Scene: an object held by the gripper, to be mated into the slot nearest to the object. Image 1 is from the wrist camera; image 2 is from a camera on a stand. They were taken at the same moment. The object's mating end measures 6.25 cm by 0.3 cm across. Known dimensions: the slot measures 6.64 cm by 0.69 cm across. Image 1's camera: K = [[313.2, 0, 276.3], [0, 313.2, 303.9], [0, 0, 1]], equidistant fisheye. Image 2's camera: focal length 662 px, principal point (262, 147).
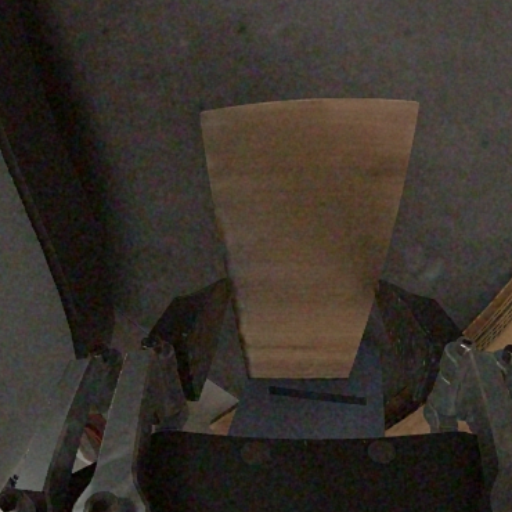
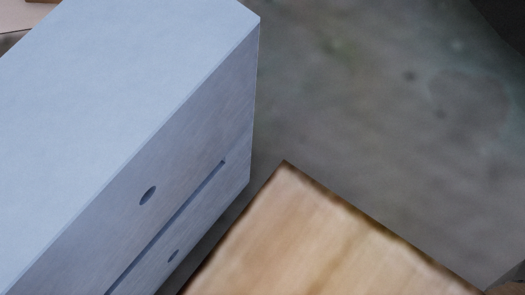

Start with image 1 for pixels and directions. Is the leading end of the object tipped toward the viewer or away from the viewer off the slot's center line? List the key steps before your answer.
If it were straight, the object would be seen about 43° from end-on
It's seen about 28° from end-on
Its back end leans 43 - 28 = 15° toward the viewer, so its leading end points away from the viewer
Final answer: Away

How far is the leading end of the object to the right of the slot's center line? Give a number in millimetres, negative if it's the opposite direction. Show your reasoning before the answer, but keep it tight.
Leading end at (297, 377), slot at (316, 396)
Gap along the axis ≈ 17.5 mm
Pushed straight in, it lands at (296, 395)
Its miss has a component of 20.2 px to the left
Scale that way ≈ 1.51 px/mm
Offset = 20.2 / 1.51 = 13.4 mm
Final answer: -13.4

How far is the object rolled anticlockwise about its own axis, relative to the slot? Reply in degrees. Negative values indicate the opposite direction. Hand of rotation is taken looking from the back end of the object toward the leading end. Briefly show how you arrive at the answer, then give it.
Across its leading end, its midline runs from (247, 376) to (347, 377)
Matched to the slot, that would run from (249, 369) to (347, 384)
So it's rolled about 9° anticlockwise
Final answer: 9

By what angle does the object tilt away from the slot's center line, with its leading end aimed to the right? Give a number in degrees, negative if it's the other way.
-1
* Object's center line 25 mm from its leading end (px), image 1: (299, 356)
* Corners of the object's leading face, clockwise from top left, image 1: (248, 374), (347, 375), (347, 379), (247, 378)
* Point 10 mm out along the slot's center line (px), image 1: (318, 386)
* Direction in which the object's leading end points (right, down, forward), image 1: [0.02, 0.66, 0.75]
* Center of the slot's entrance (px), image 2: (162, 230)
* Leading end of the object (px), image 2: (227, 231)
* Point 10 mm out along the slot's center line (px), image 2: (185, 249)
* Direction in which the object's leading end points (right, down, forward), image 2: [-0.75, -0.51, 0.43]
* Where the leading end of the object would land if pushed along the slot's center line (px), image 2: (188, 200)
